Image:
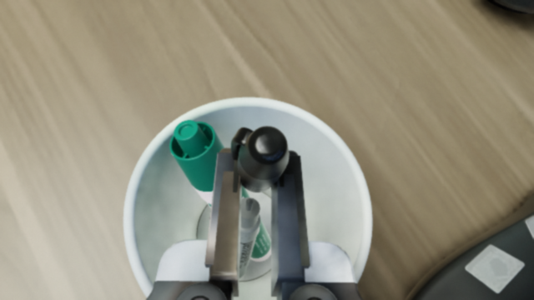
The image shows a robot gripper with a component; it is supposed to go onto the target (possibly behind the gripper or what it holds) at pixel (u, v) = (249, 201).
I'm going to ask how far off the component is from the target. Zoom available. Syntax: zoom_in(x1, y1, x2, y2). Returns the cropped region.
zoom_in(200, 100, 310, 210)
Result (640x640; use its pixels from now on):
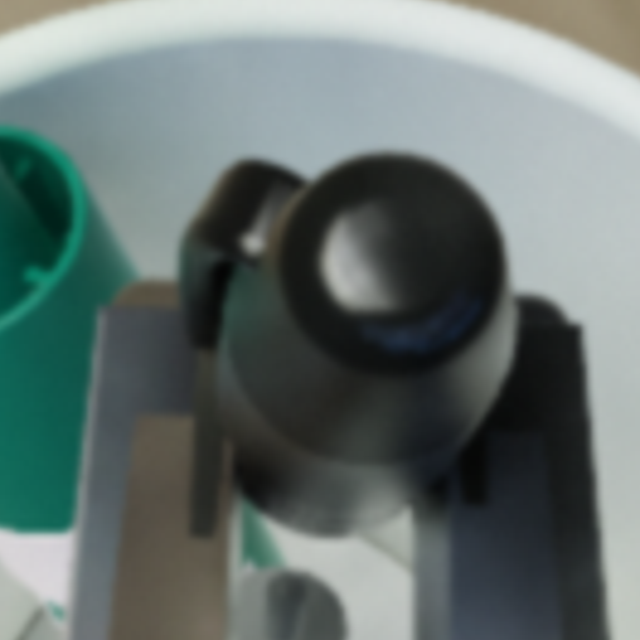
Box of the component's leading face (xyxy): [220, 316, 442, 538]
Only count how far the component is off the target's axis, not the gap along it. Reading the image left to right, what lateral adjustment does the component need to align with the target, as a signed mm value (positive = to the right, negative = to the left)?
-1.4 mm
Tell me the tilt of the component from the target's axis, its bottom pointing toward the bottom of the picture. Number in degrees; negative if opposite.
-7
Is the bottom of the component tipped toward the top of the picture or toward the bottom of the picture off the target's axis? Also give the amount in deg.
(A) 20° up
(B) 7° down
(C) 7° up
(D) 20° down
C
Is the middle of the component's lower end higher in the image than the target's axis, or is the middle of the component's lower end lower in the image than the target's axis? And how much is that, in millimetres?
Higher, 5.8 mm
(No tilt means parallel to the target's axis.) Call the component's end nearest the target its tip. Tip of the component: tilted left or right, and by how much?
Right by 2°
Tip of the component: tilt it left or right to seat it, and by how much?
Left by 2°
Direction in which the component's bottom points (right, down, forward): [-0.06, 0.17, 0.98]
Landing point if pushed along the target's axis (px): (310, 498)
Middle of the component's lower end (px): (331, 426)
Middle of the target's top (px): (287, 589)
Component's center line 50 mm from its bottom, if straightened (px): (439, 61)
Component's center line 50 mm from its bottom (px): (390, 253)
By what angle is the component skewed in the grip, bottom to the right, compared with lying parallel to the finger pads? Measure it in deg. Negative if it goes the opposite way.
0
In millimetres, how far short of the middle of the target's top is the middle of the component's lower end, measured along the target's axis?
Hard to tell from nearly end-on: about 16 to 31 mm. A side view would help.
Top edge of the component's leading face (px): (333, 315)
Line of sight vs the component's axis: 6°
